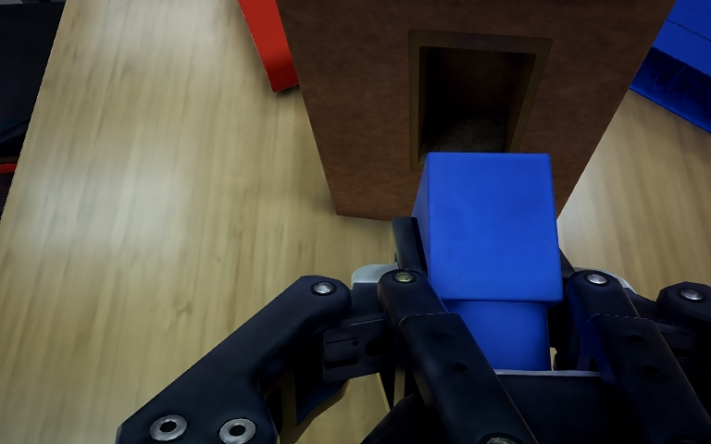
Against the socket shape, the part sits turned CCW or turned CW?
CW
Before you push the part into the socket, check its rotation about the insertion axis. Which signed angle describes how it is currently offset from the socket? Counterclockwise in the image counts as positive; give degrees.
-5°
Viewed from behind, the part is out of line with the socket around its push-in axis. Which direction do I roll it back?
Counterclockwise
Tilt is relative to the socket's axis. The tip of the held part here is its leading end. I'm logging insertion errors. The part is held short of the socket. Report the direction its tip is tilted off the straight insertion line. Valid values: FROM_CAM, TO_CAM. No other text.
TO_CAM
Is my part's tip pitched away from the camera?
No.
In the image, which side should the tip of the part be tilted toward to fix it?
Right
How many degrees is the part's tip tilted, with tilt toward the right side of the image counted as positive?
-8°
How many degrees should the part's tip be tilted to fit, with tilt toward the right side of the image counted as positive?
8°
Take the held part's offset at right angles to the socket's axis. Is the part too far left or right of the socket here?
right
